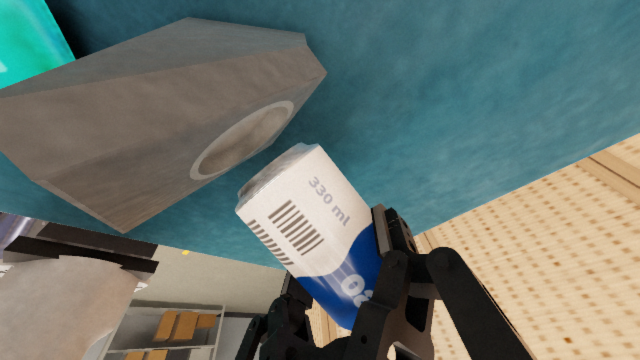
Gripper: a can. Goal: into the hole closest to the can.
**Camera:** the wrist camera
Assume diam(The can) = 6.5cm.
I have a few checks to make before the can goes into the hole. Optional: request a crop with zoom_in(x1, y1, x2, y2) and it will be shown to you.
zoom_in(120, 10, 470, 360)
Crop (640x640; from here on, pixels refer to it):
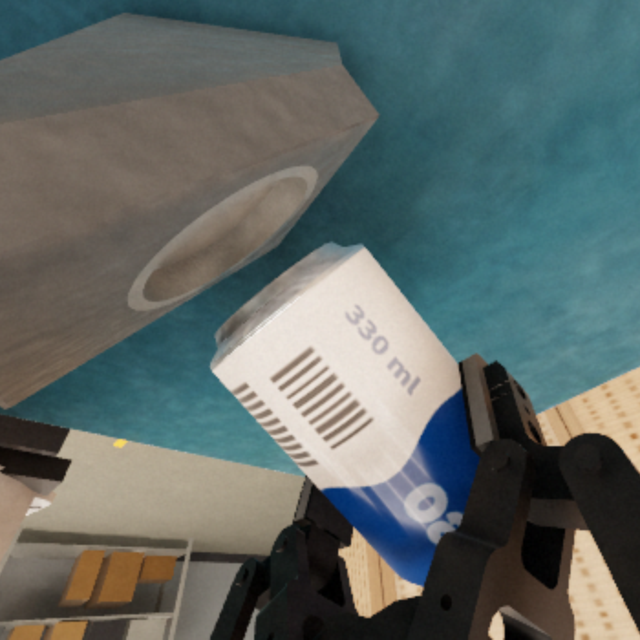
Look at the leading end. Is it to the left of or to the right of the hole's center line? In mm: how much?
1.1 mm right
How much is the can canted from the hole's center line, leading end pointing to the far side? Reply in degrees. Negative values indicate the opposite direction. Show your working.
Leading end at [275, 287]
50 mm back along its center line: [367, 395]
If it were straight, that would be at [366, 396]
The difference has a component of 0.2 px to the far side
At about 0.84 px/mm, that's 0.2 / 0.84 = 0.2 mm
Its rear end leans asin(0.2 / 50) = 0° that way
Answer: 0
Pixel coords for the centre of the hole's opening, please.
[233, 241]
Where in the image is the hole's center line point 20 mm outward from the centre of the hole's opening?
[270, 286]
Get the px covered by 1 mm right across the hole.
2.9
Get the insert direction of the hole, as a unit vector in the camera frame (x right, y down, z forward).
[-0.62, -0.77, -0.12]
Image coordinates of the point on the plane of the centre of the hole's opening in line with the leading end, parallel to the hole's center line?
[233, 237]
